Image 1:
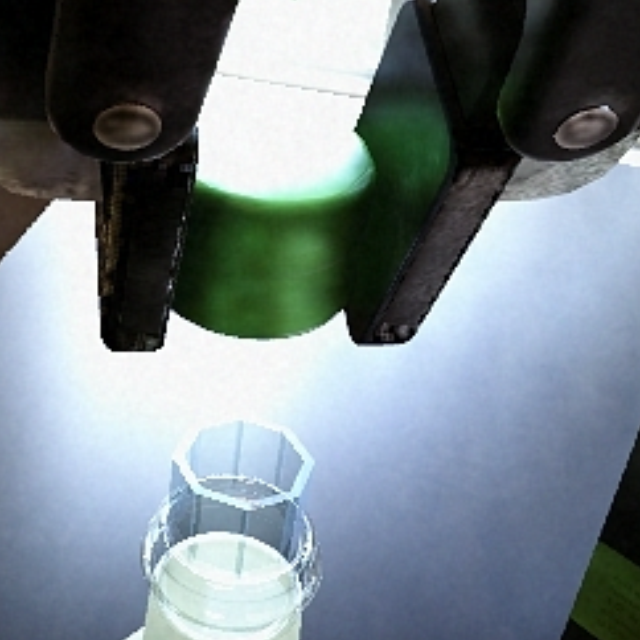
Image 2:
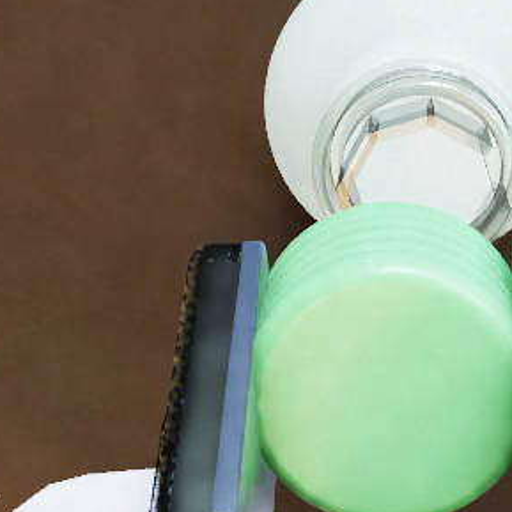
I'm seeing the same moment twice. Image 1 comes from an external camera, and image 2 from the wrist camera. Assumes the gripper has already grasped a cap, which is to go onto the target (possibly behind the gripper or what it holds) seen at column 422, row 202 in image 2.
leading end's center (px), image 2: [391, 323]
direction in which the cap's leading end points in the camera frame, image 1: [-0.09, 0.77, 0.63]
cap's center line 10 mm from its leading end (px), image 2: [389, 366]
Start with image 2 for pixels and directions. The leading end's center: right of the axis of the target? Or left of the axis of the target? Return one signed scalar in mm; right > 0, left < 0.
-3.3
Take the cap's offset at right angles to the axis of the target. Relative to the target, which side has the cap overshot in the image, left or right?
Left
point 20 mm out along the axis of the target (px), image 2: [424, 244]
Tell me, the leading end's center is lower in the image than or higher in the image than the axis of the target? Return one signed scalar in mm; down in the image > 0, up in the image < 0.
+4.3
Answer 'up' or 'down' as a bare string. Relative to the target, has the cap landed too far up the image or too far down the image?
down
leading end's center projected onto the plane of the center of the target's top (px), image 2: [394, 238]
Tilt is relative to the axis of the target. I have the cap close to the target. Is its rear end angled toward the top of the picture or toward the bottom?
Bottom
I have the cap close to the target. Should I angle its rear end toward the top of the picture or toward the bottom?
Top
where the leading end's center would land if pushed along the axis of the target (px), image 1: [225, 481]
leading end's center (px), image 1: [248, 274]
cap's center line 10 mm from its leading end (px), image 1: [258, 205]
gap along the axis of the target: 33.9 mm
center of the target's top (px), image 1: [243, 459]
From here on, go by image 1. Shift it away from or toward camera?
Away
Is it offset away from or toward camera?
Toward
